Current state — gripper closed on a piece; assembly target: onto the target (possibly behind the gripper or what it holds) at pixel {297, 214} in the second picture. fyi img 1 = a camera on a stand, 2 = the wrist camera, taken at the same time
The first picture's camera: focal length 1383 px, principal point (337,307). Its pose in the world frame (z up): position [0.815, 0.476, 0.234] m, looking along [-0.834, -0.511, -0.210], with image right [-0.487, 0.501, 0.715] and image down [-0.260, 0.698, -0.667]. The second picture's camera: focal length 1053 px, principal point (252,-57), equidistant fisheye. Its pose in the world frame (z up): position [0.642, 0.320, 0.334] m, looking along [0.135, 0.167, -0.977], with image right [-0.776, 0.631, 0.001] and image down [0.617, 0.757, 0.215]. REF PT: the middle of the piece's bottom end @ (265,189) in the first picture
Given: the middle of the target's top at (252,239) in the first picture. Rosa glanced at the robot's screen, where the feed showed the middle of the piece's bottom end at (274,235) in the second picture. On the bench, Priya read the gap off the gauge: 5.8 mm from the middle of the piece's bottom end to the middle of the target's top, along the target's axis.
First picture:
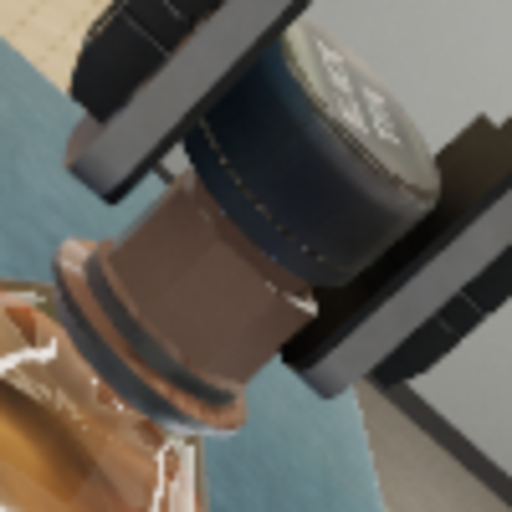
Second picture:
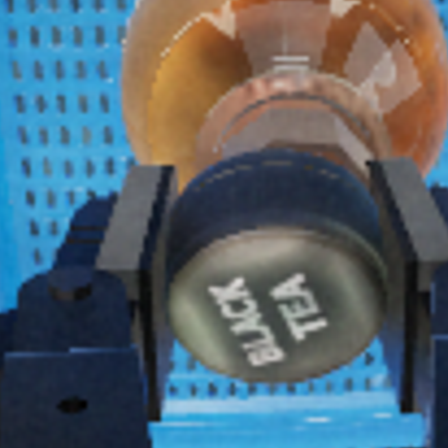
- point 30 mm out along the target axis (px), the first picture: (431,68)
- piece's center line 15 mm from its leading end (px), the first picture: (355,110)
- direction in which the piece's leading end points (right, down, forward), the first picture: [-0.72, 0.58, 0.37]
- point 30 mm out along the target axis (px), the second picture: (307,327)
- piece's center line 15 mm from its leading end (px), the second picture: (276,307)
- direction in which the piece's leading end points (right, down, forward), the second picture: [-0.01, -0.39, 0.92]
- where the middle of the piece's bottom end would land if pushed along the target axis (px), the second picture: (273,216)
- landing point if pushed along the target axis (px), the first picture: (232,221)
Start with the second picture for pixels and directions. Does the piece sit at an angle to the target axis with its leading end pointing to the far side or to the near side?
near side
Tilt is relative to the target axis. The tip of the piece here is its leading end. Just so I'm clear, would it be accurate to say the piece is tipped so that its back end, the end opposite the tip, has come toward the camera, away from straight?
No
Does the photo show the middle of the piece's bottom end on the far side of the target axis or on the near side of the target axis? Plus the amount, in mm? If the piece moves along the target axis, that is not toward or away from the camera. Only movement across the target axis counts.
far side, 0.1 mm
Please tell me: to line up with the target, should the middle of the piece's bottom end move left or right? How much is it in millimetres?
right, 3.6 mm
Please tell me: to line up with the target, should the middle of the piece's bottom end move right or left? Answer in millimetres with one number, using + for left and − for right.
-3.6
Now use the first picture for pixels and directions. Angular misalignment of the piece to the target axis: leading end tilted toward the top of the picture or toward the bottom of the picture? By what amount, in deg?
up, 3 degrees
